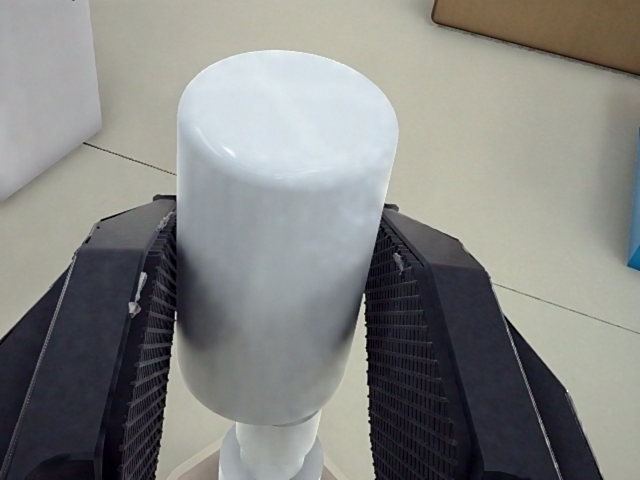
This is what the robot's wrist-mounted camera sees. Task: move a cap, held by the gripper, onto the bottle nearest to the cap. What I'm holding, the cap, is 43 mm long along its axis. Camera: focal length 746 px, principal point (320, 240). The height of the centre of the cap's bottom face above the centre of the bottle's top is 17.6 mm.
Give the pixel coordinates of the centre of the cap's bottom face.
(262, 353)

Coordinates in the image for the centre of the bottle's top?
(282, 385)

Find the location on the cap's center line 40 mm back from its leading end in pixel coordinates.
(289, 121)

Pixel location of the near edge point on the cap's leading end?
(251, 427)

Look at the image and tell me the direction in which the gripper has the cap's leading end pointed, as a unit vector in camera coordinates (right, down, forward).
[-0.12, 0.71, 0.69]

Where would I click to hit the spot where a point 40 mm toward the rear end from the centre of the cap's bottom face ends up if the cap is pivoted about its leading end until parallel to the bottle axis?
(287, 127)

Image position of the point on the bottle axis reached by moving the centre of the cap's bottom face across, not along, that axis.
(292, 319)

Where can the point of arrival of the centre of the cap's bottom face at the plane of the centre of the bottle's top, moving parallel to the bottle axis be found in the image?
(255, 418)

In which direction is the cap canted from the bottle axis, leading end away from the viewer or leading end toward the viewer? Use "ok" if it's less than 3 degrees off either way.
ok

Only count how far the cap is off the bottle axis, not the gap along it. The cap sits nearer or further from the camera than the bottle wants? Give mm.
Nearer, 7 mm.

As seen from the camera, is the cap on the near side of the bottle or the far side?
near

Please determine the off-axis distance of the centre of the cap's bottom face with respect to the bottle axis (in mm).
8 mm

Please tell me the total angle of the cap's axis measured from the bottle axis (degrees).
1.4 degrees
